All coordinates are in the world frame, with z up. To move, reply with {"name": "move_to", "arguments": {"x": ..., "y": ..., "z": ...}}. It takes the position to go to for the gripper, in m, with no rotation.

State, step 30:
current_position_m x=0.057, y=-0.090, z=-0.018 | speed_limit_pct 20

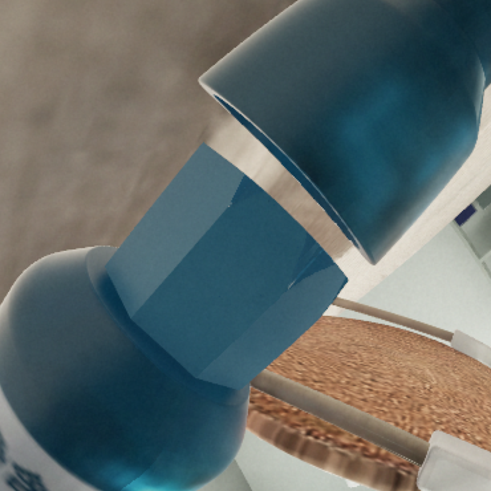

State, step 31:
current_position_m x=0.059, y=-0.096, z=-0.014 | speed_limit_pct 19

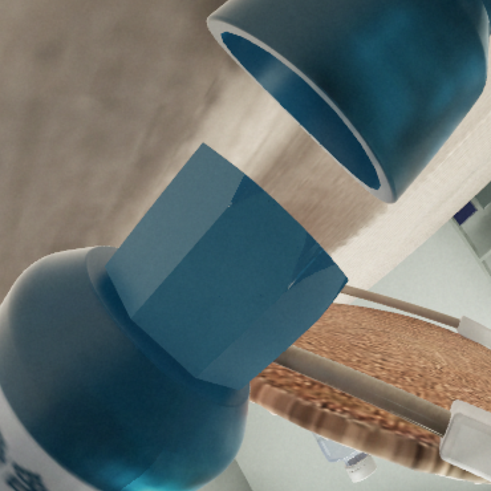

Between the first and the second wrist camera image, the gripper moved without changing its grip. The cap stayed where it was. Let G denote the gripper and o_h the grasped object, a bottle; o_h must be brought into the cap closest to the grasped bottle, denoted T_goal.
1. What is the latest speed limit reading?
19%
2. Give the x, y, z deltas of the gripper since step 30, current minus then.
x=0.002, y=-0.006, z=0.004
